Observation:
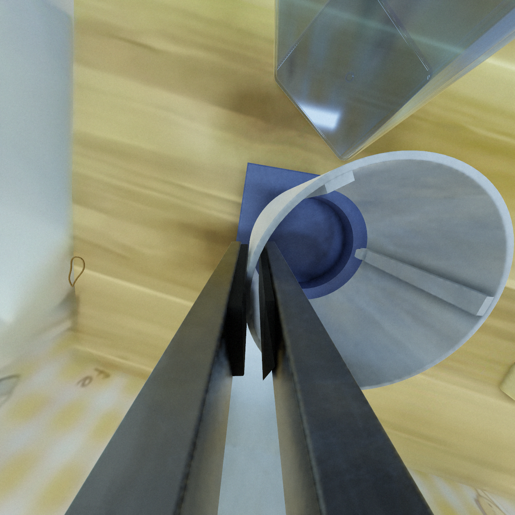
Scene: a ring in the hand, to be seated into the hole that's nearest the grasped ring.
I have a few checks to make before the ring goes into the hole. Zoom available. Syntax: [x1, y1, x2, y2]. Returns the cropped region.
[160, 90, 390, 320]
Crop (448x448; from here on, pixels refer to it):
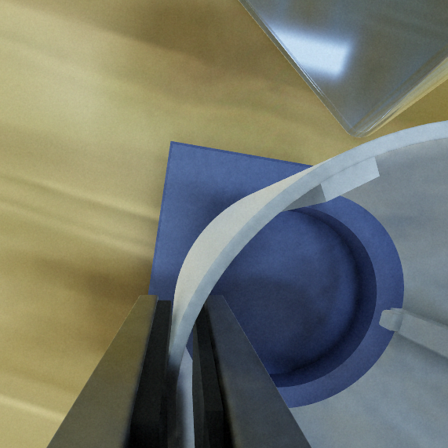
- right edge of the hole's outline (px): x=375, y=303

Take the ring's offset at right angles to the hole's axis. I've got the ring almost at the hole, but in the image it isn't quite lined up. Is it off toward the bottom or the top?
top

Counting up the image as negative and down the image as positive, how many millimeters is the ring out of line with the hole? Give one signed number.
-3 mm
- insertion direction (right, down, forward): [0.08, -0.23, 0.97]
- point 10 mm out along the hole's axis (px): x=285, y=306
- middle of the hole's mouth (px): x=280, y=302
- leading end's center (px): x=291, y=310
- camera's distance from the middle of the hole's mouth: 15.2 cm
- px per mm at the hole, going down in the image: 2.1
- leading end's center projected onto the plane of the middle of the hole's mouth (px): x=273, y=296

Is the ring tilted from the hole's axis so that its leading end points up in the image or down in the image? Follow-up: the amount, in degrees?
up, 4°
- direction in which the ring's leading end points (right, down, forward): [-0.02, -0.31, 0.95]

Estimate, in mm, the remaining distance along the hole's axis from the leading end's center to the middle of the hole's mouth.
Can't tell exactly when looking along the axis: about 25 to 41 mm. A look from the side would help.

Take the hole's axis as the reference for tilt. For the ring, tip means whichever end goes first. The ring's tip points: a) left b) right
a

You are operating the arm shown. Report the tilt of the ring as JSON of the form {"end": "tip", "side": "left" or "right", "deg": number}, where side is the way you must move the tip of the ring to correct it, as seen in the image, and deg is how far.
{"end": "tip", "side": "right", "deg": 6}
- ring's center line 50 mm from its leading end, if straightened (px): x=350, y=357
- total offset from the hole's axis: 5 mm
